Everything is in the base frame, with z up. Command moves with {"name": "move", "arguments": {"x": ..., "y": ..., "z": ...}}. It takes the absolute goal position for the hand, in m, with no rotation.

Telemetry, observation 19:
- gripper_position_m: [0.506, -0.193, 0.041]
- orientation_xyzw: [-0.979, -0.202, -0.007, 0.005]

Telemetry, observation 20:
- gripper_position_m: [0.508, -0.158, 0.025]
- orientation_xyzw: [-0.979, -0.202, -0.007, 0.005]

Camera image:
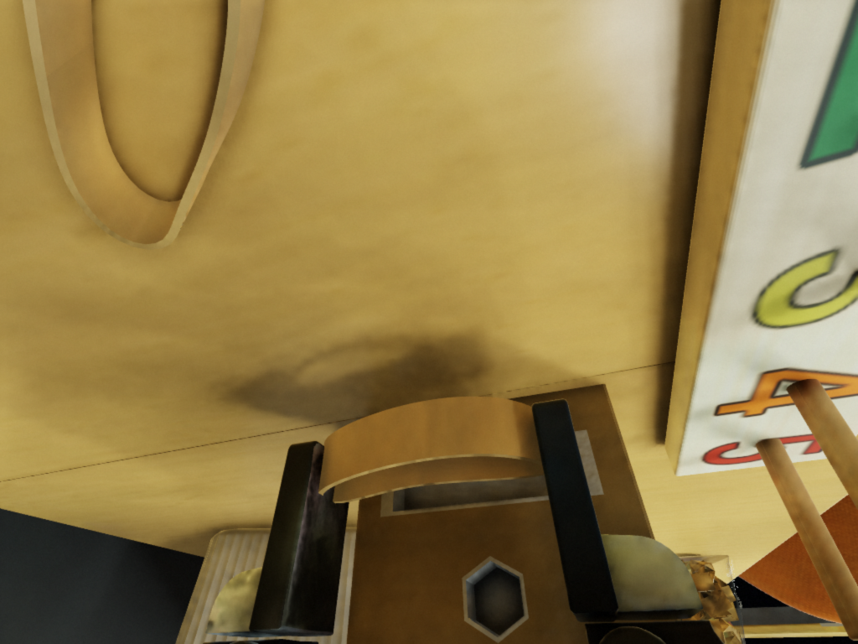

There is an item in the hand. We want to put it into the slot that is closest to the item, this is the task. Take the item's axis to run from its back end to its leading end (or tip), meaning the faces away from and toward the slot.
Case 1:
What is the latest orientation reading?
[-0.979, -0.202, -0.007, 0.005]
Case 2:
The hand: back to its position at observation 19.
{"name": "move", "arguments": {"x": 0.506, "y": -0.193, "z": 0.041}}
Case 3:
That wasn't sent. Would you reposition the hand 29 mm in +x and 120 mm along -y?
{"name": "move", "arguments": {"x": 0.537, "y": -0.278, "z": 0.025}}
